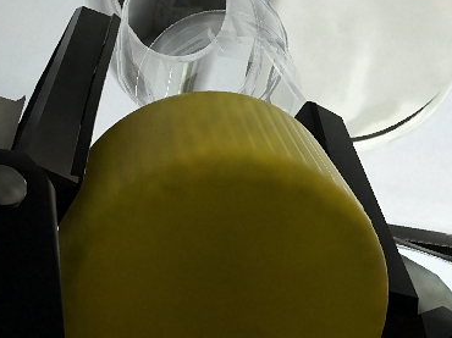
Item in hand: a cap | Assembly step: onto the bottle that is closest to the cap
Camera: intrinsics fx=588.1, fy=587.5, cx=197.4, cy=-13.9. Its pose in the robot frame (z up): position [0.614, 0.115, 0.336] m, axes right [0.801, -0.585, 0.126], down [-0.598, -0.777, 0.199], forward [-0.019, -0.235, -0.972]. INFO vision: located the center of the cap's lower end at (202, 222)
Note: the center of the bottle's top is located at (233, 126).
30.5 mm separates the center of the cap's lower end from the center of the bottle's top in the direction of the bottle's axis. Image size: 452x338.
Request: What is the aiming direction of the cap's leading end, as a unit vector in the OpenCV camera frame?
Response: [-0.13, -0.20, 0.97]
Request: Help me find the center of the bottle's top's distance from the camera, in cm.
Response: 10.7 cm
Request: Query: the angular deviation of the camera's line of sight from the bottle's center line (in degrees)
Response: 27 degrees
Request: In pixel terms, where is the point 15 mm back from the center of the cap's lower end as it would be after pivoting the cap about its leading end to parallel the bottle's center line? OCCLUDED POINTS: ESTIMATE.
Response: (223, 310)
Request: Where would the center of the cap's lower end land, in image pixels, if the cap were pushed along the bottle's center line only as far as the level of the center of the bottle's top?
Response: (179, 119)
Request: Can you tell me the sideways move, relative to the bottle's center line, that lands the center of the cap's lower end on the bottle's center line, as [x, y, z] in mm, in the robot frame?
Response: [6.6, -7.2, 0.0]
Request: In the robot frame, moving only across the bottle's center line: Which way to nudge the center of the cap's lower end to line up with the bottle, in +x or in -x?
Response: +x
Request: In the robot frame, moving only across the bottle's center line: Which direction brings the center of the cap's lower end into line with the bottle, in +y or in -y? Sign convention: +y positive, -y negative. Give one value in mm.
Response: -7.2
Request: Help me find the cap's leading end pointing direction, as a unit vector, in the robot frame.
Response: [-0.01, 0.00, -1.00]
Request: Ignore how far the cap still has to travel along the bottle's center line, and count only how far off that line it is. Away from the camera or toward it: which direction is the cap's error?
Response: Toward the camera.
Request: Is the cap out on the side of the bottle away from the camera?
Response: No
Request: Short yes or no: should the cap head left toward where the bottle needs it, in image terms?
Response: No
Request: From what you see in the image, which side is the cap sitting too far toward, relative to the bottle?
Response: The left
